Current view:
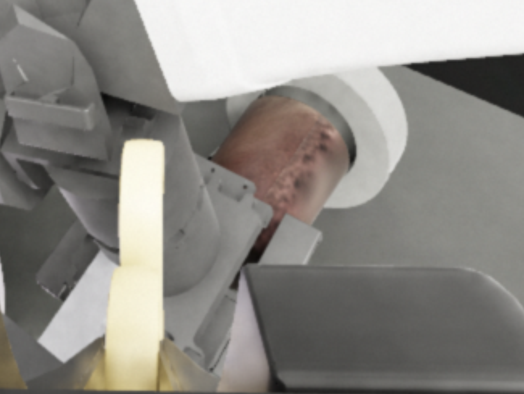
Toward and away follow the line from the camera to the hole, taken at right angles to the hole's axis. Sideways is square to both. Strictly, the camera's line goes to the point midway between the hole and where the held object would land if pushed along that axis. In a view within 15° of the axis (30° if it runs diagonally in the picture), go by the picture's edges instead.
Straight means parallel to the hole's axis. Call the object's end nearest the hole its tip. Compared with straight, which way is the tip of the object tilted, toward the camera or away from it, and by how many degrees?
Toward the camera, 7°
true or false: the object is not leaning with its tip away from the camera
true
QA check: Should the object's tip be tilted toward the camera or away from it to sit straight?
The tip should be tilted 7° away from the camera.
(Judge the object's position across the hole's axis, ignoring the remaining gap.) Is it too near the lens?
Yes
